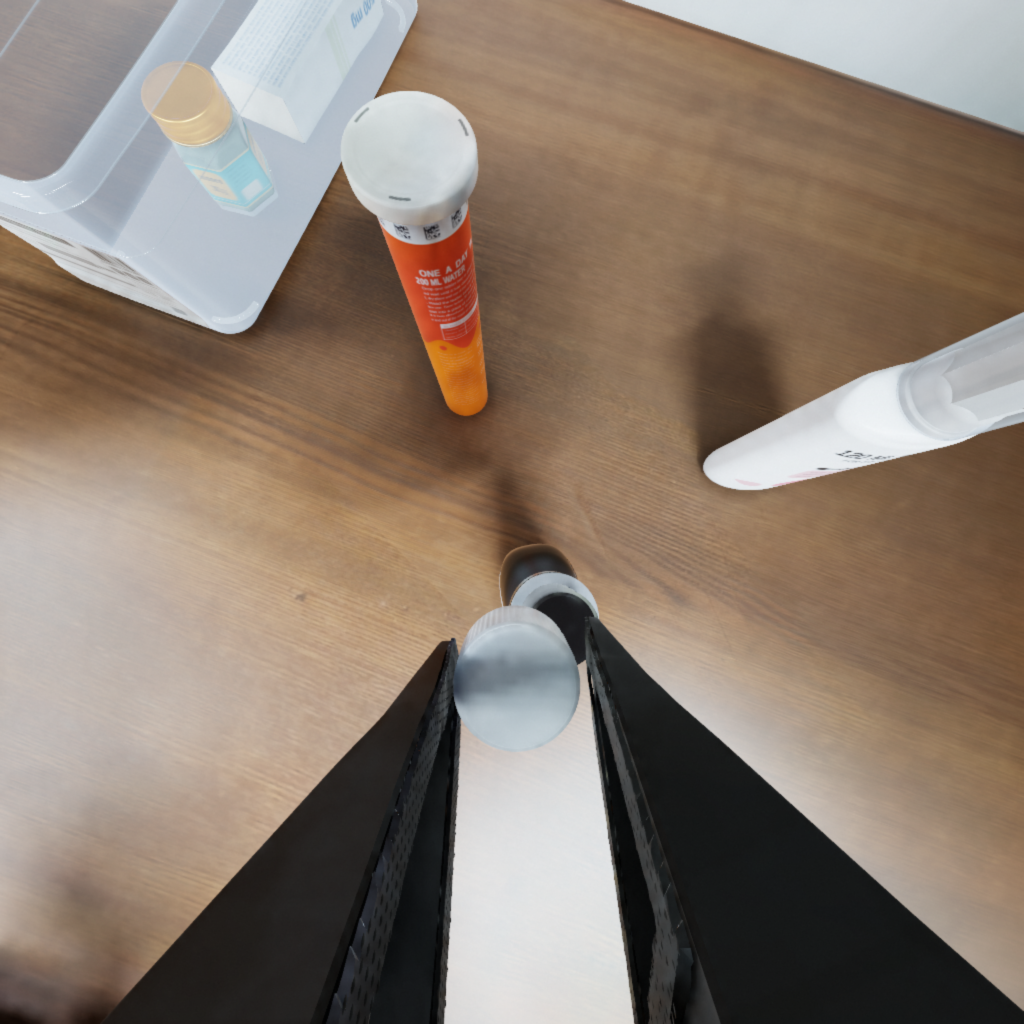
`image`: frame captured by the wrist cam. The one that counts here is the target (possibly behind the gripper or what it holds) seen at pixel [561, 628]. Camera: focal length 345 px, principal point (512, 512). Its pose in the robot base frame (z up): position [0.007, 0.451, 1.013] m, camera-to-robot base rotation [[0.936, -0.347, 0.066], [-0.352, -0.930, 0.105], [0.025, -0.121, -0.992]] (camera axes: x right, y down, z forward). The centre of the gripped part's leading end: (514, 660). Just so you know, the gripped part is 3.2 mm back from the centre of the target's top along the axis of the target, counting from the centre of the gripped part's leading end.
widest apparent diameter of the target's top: 80 px
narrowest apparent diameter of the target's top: 75 px
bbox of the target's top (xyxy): [523, 589, 599, 668]
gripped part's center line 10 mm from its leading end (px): (516, 676)
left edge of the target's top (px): (523, 628)
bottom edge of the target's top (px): (562, 668)
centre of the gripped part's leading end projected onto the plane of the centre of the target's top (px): (514, 656)
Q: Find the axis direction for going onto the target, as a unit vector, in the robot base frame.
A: [0.00, 0.00, -1.00]
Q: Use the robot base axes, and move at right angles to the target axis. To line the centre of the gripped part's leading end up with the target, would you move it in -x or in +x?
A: +x
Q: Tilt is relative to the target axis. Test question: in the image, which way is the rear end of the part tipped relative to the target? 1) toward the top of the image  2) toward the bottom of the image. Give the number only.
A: 2
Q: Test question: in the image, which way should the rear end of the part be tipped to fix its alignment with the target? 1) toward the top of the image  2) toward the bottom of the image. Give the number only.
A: 1
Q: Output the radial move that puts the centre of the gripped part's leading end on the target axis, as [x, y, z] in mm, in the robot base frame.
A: [15.5, 2.5, 0.0]
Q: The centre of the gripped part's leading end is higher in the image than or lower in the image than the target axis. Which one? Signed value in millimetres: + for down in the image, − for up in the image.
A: +7.8
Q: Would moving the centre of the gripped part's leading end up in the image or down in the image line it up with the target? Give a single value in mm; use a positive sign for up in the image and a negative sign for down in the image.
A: +7.8
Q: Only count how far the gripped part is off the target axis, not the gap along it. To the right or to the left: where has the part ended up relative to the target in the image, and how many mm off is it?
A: To the left, 13.6 mm
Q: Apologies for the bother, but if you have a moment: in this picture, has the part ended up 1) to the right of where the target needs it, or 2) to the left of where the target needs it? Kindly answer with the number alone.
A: 2
